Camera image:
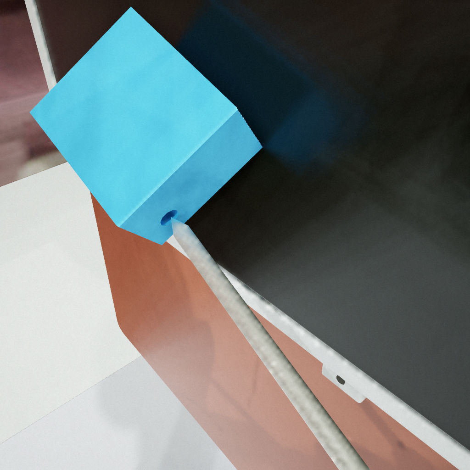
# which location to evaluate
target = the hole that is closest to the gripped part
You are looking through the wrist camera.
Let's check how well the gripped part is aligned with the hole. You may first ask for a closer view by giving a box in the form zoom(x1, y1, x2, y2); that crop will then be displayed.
zoom(140, 180, 240, 280)
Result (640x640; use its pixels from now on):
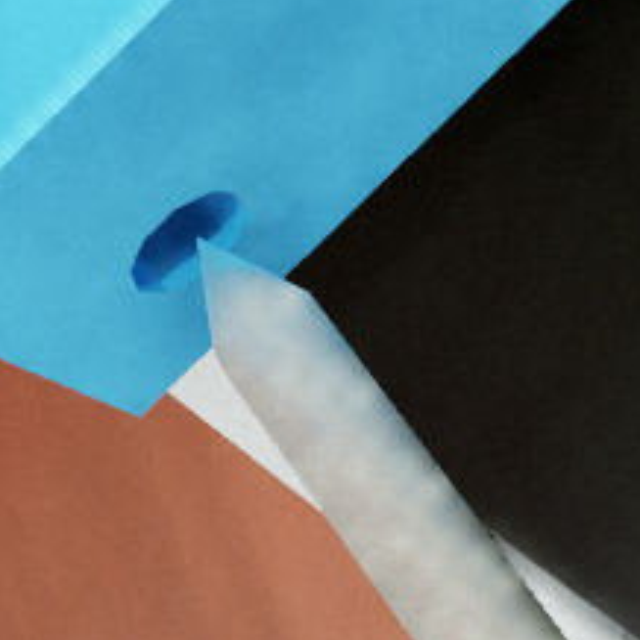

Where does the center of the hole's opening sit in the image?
(190, 242)

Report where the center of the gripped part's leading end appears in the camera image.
(196, 236)

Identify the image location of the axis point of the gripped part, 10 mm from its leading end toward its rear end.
(315, 400)

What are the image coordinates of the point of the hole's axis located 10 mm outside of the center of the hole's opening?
(331, 411)

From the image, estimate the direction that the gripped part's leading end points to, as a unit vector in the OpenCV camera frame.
[-0.54, -0.67, 0.50]

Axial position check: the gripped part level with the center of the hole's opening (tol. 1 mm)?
Yes

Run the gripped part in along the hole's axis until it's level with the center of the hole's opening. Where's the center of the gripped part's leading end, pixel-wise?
(195, 235)

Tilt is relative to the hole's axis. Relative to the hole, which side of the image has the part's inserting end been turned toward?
Right

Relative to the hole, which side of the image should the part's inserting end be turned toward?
Left

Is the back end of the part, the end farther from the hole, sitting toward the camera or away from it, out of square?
Toward the camera

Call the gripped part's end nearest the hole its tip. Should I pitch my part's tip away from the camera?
No.

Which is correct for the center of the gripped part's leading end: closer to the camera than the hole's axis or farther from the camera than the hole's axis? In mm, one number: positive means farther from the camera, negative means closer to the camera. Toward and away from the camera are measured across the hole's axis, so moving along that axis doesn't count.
-0.2

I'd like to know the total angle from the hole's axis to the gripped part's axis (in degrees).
9
